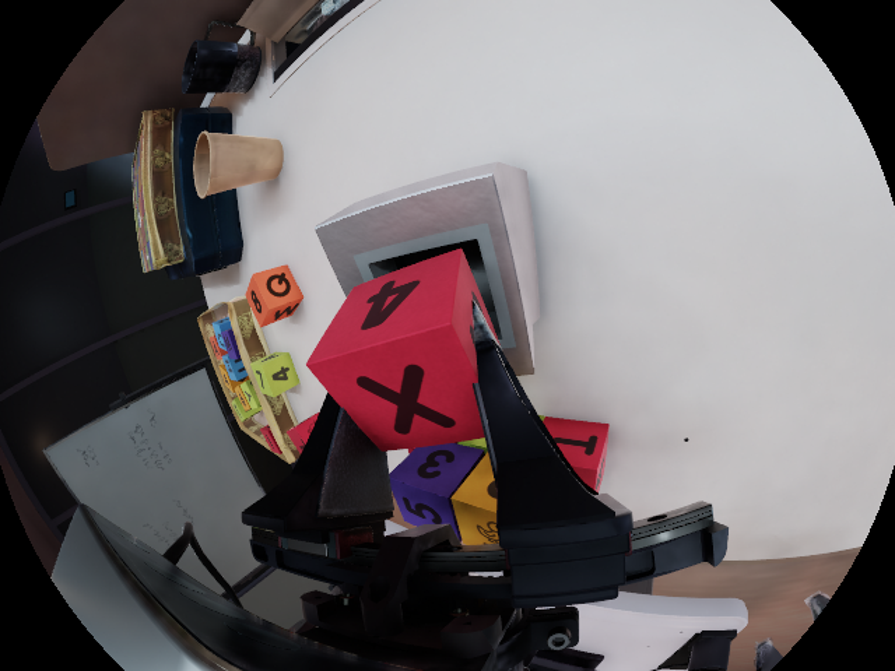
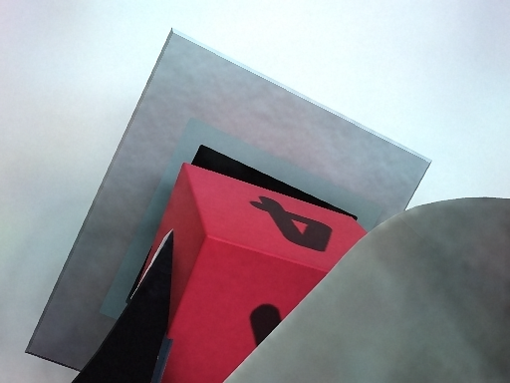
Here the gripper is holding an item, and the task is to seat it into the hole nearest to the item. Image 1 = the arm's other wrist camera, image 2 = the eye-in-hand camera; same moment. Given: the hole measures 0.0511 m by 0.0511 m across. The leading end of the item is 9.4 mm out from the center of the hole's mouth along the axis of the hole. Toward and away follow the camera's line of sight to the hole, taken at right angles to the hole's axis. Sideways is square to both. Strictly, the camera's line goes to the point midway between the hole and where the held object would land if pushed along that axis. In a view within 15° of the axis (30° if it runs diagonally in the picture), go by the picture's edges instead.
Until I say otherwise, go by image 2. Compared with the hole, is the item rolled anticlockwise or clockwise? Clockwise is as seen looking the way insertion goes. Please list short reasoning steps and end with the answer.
Across its leading end, its midline runs from (151, 248) to (318, 294)
Matched to the hole, that would run from (154, 240) to (314, 302)
So it's rolled about 5° anticlockwise
=> Anticlockwise
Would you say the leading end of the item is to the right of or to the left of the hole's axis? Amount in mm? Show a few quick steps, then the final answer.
Leading end at (238, 272), hole at (242, 259)
Gap along the axis ≈ 9.4 mm
Pushed straight in, it lands at (234, 260)
Its miss has a component of 7.9 px to the left
Scale that way ≈ 3.44 px/mm
Offset = 7.9 / 3.44 = 2.3 mm
=> 2.3 mm left
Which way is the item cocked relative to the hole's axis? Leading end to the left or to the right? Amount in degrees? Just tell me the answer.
2° left
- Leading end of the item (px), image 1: (428, 315)
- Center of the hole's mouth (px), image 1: (436, 301)
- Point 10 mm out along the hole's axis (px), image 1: (431, 313)
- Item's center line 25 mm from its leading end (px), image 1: (419, 353)
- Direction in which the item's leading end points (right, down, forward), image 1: [0.09, -0.61, 0.79]
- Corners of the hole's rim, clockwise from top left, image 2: (200, 143), (358, 217), (280, 362), (124, 302)
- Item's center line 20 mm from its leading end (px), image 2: (252, 308)
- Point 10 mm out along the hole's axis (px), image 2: (247, 272)
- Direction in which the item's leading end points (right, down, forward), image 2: [-0.20, -0.30, 0.93]
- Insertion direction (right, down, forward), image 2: [-0.14, -0.24, 0.96]
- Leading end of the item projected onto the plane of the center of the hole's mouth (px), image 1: (433, 304)
